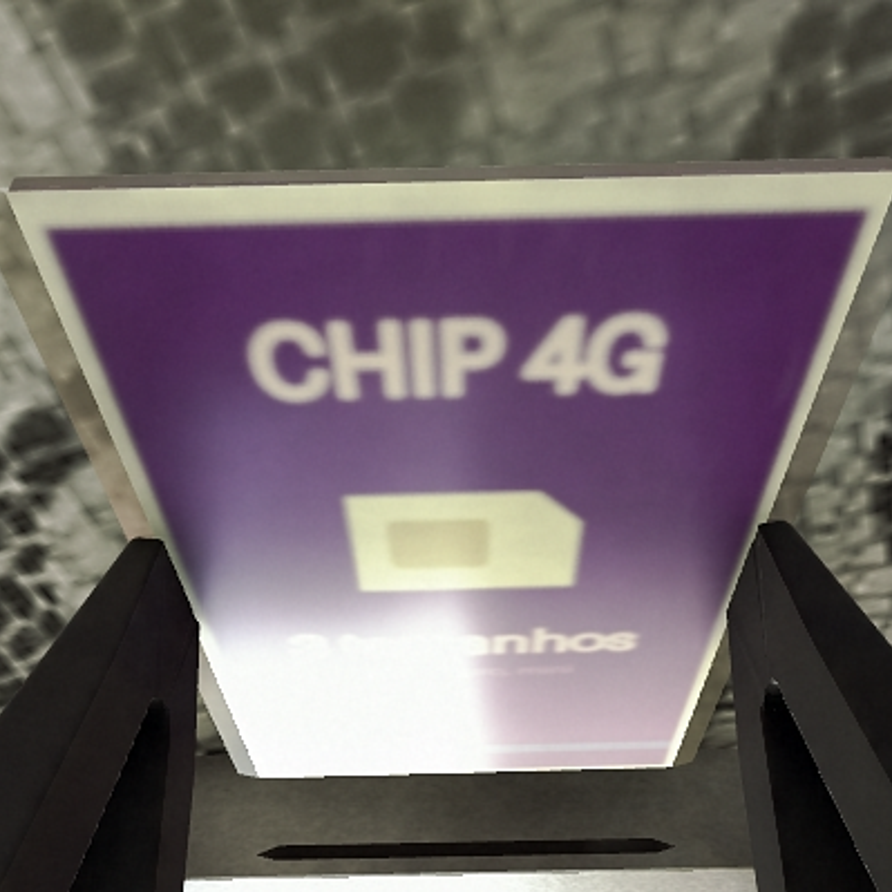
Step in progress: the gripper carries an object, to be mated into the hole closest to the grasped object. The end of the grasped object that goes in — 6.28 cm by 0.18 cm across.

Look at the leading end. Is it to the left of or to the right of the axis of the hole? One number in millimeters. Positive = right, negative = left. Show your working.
Leading end at (465,766), hole at (465,849)
Gap along the axis ≈ 20.3 mm
Pushed straight in, it lands at (468,851)
Its miss has a component of 2.2 px right
Scale that way ≈ 6.6 px/mm
Offset = 2.2 / 6.6 = 0.3 mm
=> +0.3
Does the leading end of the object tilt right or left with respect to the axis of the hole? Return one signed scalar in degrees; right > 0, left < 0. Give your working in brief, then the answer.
Leading end at (465,766)
50 mm back along its center line: (461,554)
If it were straight, that would be at (458,468)
The difference has a component of 1.1 px right
At about 9.8 px/mm, that's 1.1 / 9.8 = 0.1 mm
Its rear end leans asin(0.1 / 50) = 0° that way
=> 0
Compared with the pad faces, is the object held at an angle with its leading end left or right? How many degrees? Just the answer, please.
0 degrees
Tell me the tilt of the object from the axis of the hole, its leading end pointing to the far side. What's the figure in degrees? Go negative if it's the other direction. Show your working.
If it were straight, the object would be seen about 38° from end-on
It's seen about 24° from end-on
Its rear end leans 38 - 24 = 14° to the near side, so its leading end points to the far side
=> +14
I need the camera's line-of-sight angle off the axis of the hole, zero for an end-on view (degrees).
34
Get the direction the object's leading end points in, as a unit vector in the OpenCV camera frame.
[0.01, 0.60, 0.80]
